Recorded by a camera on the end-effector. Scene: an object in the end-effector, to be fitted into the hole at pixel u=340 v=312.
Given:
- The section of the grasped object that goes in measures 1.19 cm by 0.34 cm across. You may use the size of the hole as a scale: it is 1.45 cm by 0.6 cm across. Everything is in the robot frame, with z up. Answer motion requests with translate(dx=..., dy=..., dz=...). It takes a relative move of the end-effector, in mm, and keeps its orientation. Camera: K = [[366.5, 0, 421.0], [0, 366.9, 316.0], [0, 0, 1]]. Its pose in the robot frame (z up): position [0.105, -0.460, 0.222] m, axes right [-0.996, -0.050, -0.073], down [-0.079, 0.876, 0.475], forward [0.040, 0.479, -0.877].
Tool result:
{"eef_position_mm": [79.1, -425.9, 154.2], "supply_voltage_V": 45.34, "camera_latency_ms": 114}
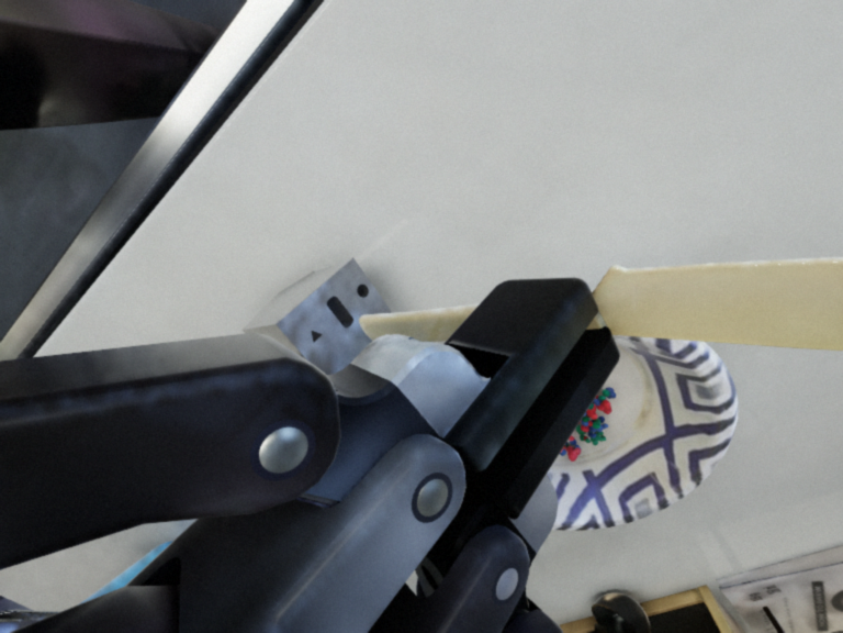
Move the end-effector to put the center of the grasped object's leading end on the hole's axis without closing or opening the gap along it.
translate(dx=-2.1, dy=-6.0, dz=-7.4)

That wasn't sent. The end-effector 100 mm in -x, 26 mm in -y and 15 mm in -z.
translate(dx=-100.0, dy=-26.0, dz=-15.0)
